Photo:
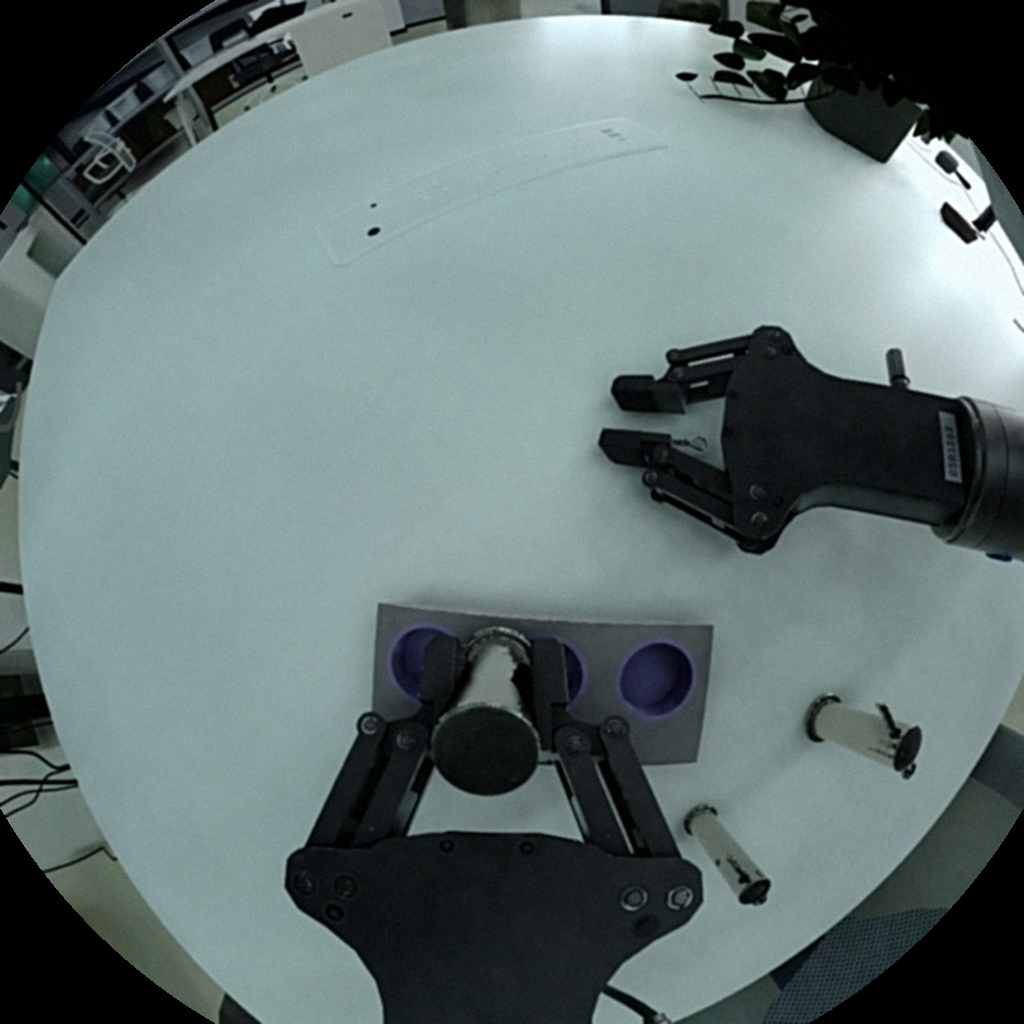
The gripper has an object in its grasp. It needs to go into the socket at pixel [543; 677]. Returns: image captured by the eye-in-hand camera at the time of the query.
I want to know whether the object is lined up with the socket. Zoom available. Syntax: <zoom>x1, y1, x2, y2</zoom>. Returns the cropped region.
<zoom>370, 570, 680, 880</zoom>
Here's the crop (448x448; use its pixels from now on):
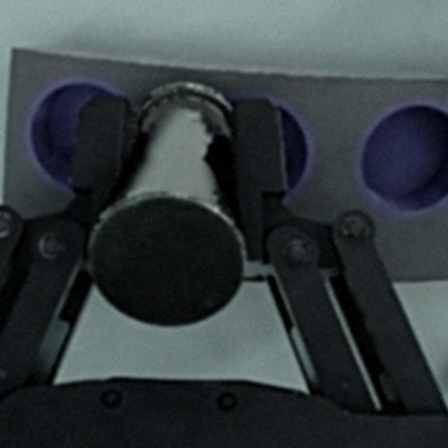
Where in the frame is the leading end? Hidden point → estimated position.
[186, 136]
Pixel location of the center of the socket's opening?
[250, 154]
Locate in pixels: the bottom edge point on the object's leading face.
[186, 189]
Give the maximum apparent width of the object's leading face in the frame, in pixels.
114 px
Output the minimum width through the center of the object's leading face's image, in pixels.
107 px
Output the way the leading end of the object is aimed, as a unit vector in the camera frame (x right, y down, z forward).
[0.01, 0.12, 0.99]
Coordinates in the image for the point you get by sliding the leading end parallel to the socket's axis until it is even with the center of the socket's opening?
[188, 132]
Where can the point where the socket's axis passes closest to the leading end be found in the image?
[251, 160]
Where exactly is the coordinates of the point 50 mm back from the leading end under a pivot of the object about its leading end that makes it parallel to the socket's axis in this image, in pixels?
[157, 197]
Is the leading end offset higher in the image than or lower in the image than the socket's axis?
Higher
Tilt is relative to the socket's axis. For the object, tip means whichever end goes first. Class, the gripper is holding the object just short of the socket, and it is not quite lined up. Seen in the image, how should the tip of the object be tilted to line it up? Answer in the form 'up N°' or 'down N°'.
down 4°
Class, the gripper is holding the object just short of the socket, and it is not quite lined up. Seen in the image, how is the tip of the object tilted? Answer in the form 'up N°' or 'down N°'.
up 4°
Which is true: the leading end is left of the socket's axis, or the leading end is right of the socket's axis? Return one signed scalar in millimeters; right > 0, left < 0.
-14.7
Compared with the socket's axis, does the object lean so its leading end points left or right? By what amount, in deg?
Left, 3°
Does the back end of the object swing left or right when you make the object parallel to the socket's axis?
Left
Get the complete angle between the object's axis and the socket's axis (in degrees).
5°
